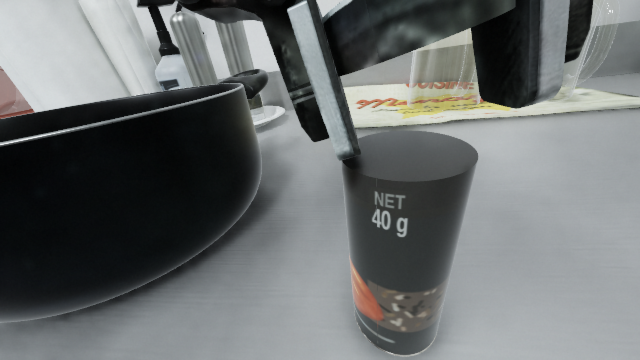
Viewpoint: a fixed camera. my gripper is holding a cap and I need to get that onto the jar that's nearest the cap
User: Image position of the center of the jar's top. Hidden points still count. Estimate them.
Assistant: [402, 150]

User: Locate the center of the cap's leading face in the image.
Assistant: [410, 46]

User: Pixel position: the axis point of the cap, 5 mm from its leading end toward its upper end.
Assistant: [407, 24]

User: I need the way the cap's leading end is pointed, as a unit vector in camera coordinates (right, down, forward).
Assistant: [0.35, 0.84, 0.41]

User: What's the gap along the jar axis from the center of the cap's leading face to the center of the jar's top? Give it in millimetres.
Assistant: 28.8 mm

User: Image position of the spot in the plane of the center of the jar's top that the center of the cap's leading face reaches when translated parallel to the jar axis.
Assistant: [404, 150]

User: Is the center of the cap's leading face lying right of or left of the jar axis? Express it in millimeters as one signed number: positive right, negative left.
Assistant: +0.4

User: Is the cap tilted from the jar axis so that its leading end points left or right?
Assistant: right

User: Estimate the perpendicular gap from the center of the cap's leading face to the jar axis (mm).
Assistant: 0.7 mm
